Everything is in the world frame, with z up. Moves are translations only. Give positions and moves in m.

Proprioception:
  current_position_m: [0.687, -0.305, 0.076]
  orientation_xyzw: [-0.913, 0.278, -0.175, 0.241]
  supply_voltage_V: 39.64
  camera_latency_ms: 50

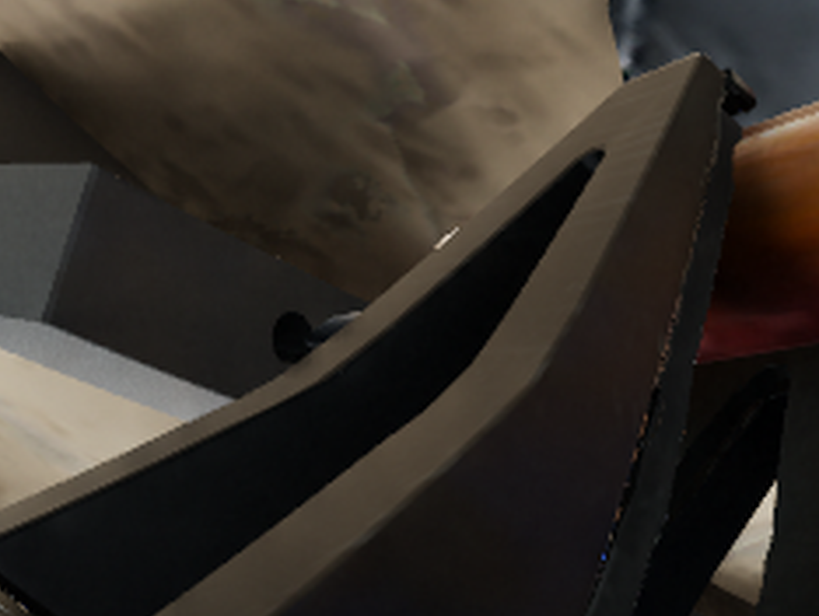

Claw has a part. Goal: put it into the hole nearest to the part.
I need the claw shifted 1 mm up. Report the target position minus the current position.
[0.000, 0.000, 0.001]

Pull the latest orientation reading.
[-0.913, 0.278, -0.175, 0.241]
